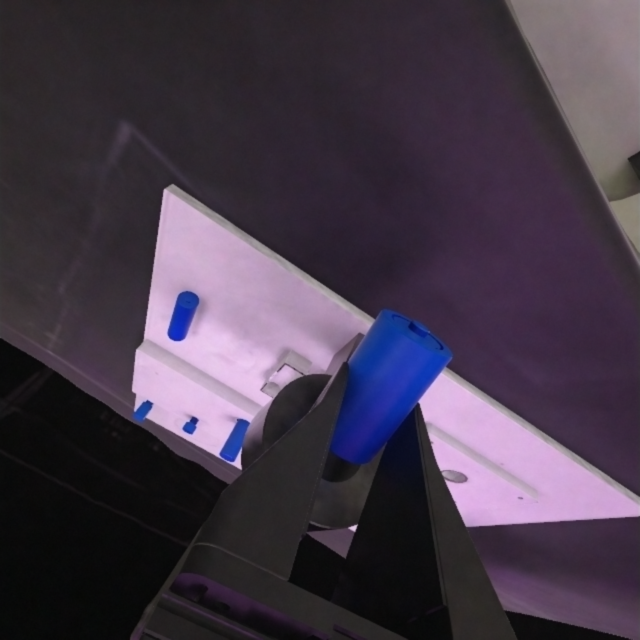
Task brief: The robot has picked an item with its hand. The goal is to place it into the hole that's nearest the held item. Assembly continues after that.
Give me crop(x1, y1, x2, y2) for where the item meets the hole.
crop(220, 290, 450, 520)
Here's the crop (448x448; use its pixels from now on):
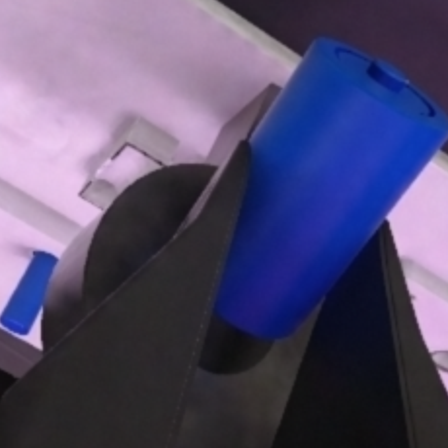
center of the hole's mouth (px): (220, 295)
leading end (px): (240, 281)
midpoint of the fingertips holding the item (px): (305, 197)
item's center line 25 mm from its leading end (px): (297, 201)
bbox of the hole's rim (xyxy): [155, 225, 280, 374]
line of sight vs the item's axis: 58.0°
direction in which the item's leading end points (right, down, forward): [-0.48, 0.82, 0.31]
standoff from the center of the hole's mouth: 7.5 mm
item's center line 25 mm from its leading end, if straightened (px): (302, 250)
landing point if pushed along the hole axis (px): (224, 289)

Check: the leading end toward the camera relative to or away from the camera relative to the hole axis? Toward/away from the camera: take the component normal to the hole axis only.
away

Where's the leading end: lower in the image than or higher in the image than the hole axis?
higher

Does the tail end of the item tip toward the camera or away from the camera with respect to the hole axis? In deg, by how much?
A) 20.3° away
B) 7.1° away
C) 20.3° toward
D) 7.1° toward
A

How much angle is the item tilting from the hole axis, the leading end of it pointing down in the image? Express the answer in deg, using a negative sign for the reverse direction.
22.6

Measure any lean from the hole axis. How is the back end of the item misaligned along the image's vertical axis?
Tilted up
